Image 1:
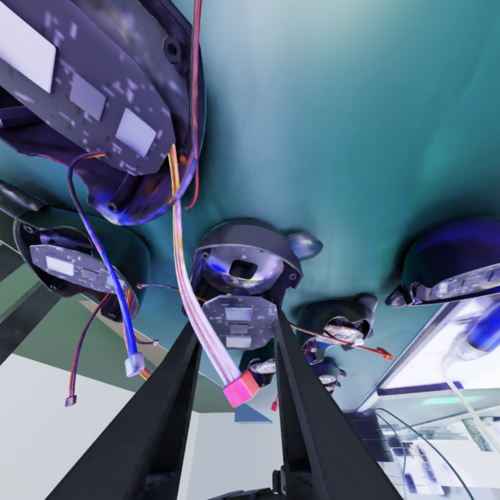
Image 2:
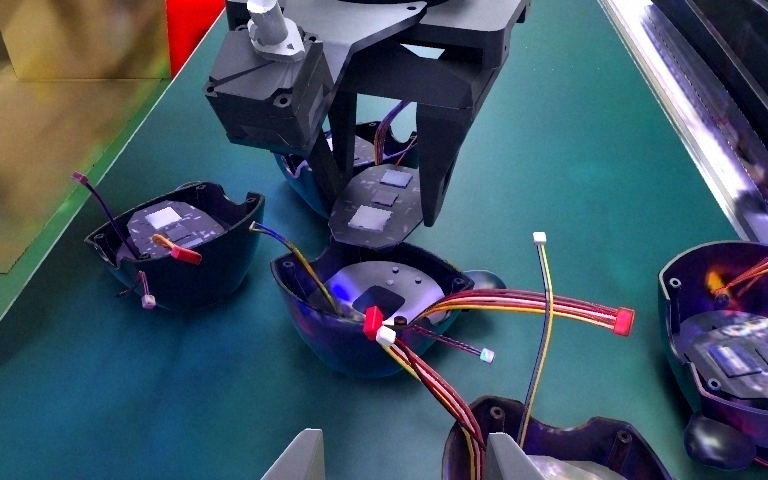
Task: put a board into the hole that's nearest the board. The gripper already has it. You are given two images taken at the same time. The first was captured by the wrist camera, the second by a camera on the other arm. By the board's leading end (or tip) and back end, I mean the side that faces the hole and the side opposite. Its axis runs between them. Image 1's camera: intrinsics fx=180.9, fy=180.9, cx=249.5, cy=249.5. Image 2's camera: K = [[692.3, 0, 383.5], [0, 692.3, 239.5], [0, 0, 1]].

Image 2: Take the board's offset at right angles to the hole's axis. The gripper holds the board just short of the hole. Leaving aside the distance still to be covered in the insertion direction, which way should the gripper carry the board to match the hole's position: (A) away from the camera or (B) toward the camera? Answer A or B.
B

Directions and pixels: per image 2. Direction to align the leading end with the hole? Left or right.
left

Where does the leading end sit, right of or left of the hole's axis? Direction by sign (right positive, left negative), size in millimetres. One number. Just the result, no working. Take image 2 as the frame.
+2.6

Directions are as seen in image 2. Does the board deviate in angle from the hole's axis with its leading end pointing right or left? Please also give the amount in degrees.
1° left
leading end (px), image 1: (240, 292)
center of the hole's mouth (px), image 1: (243, 270)
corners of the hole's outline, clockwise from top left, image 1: (233, 258), (259, 264), (251, 280), (227, 275)
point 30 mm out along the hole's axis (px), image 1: (241, 302)
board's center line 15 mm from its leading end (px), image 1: (239, 313)
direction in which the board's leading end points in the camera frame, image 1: [0.00, -0.68, 0.74]
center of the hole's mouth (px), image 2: (378, 302)
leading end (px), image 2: (382, 246)
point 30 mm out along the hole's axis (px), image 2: (377, 254)
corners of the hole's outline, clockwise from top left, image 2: (348, 306), (374, 283), (408, 299), (383, 324)
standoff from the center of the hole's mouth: 27.7 mm
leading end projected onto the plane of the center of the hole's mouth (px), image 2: (383, 291)
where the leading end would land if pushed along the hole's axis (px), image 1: (242, 262)

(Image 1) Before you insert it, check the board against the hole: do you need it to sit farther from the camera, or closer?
Farther

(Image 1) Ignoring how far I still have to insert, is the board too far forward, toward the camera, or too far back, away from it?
It's too far forward.
